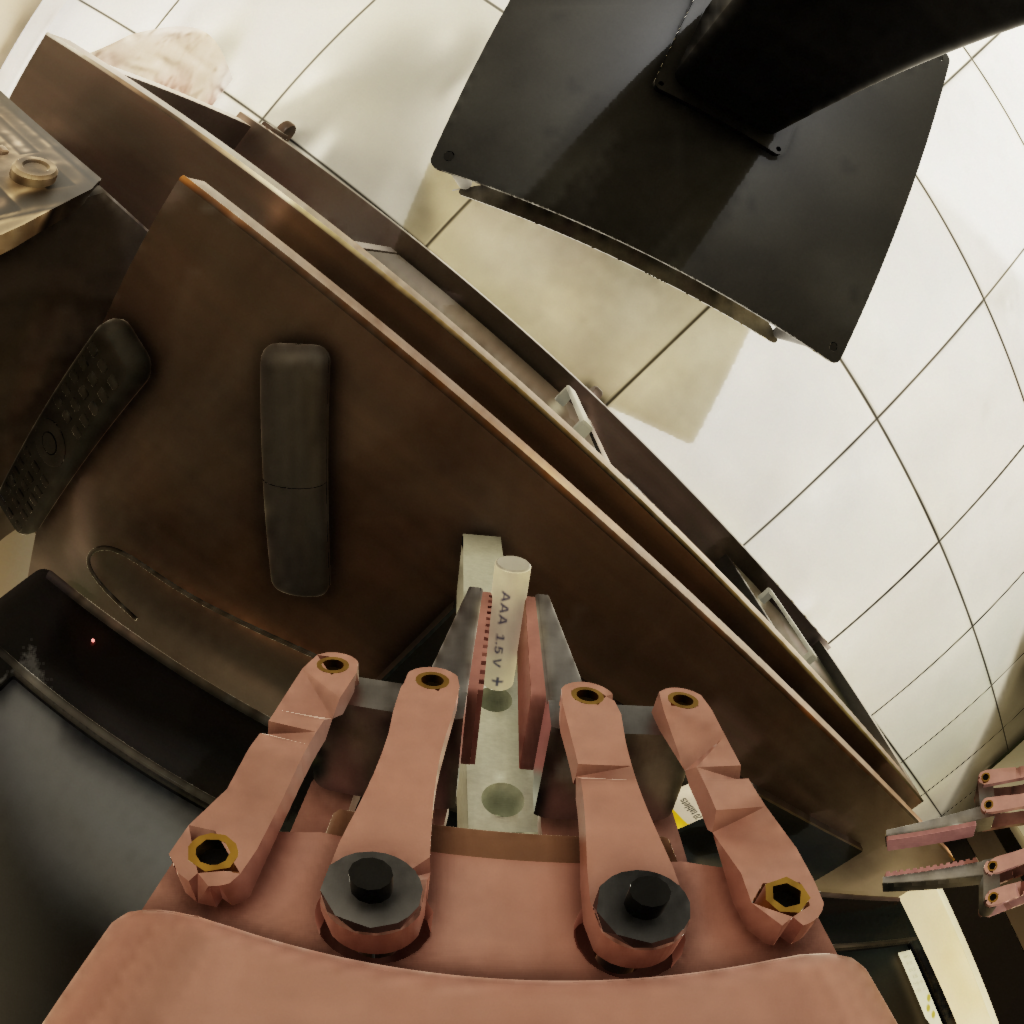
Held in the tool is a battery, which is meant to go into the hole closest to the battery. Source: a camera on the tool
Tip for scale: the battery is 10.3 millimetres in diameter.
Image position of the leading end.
(496,684)

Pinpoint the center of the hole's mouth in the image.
(494,699)

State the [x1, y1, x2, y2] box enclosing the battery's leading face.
[481, 674, 512, 694]

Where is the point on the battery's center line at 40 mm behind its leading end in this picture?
(511,575)

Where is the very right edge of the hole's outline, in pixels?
(512,702)

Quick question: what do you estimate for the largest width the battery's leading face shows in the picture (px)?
32 px

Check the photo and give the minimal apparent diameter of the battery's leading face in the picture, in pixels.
20 px

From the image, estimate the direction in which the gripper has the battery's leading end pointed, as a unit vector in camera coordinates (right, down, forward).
[-0.12, 0.93, 0.35]

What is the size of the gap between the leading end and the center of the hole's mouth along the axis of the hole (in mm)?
8.4 mm

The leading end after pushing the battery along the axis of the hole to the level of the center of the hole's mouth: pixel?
(493,702)

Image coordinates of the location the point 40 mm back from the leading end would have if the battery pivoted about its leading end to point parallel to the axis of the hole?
(514,580)

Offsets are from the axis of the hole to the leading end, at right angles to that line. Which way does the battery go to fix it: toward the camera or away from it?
Away from the camera, 1.5 mm.

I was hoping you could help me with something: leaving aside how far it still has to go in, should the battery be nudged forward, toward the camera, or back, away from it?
back

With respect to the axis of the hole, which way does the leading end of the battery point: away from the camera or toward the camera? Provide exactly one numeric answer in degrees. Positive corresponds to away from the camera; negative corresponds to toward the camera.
-3

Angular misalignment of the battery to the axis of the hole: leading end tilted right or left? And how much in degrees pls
right, 1°
